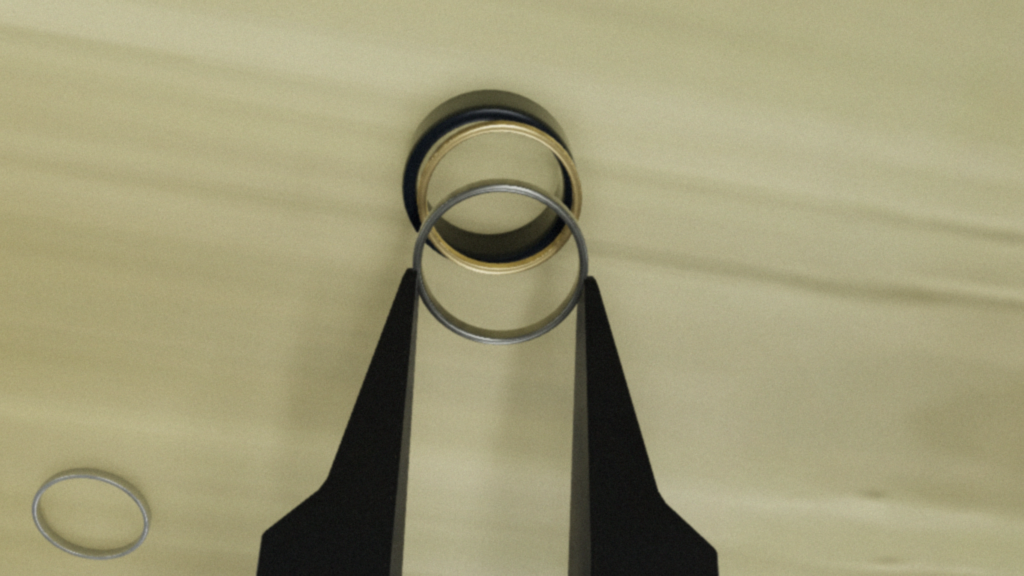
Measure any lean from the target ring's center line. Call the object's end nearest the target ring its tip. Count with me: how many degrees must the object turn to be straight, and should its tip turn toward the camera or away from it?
5 degrees, toward the camera.

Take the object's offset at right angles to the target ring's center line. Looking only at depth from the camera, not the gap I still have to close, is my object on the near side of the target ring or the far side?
It's on the far side.

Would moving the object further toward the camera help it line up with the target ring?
Yes
